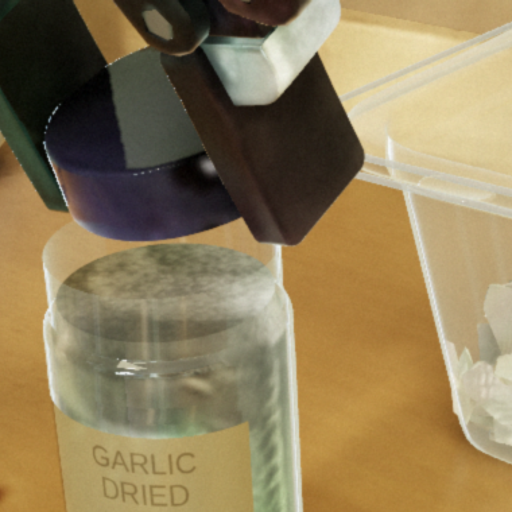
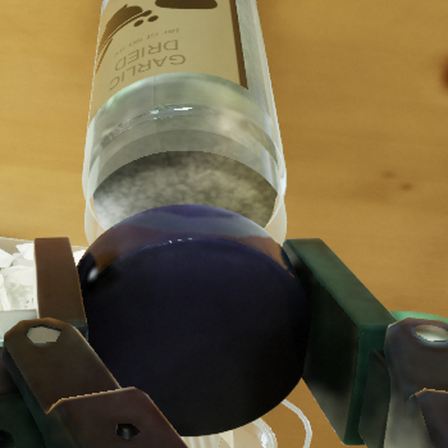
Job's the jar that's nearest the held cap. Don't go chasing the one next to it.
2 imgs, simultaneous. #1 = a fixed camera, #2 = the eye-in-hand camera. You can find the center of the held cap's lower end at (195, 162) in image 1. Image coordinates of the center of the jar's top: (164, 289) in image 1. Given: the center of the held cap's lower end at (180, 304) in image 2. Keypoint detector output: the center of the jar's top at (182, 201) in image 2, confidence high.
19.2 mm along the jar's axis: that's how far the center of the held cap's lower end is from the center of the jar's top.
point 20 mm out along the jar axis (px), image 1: (155, 179)
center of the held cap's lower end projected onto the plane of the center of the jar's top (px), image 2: (179, 236)
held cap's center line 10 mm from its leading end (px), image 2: (187, 334)

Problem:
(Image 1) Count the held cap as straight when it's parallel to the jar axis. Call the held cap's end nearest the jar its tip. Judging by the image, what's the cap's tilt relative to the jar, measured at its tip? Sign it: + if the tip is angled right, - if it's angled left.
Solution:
13°

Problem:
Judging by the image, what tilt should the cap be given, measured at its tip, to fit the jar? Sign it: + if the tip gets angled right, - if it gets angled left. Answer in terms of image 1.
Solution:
-13°

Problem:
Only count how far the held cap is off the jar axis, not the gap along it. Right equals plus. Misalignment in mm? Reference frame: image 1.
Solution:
7 mm

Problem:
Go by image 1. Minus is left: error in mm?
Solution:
7 mm
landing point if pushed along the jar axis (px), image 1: (202, 267)
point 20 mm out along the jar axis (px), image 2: (184, 270)
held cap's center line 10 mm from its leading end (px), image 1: (177, 111)

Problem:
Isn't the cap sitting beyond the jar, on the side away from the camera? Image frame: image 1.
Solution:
Yes

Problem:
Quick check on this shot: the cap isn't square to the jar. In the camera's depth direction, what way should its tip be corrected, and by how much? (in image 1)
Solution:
Toward the camera, 7°

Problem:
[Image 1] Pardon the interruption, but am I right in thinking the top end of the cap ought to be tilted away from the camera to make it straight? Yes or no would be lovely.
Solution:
Yes
